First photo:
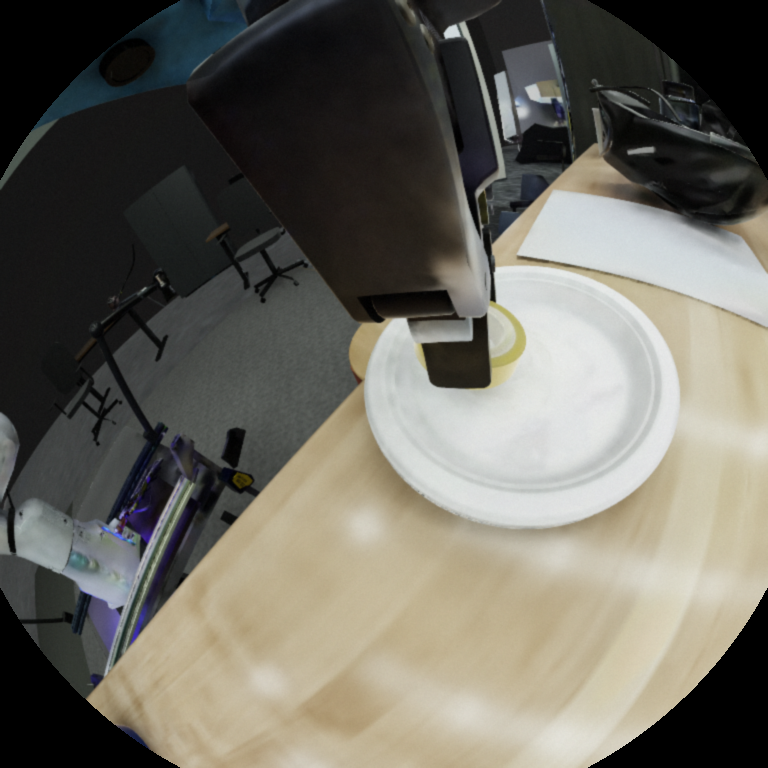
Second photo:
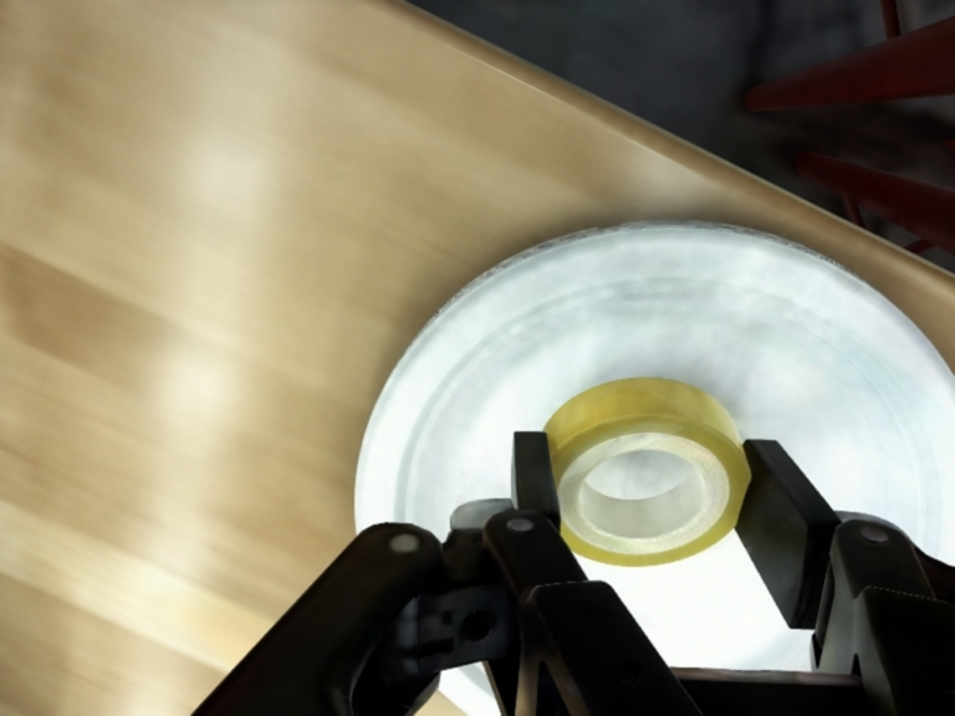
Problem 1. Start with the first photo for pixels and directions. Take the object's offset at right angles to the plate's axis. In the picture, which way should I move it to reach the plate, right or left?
right
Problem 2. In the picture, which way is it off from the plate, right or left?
left
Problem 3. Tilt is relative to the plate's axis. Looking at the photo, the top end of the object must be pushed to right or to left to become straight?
left
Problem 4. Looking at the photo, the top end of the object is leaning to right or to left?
right
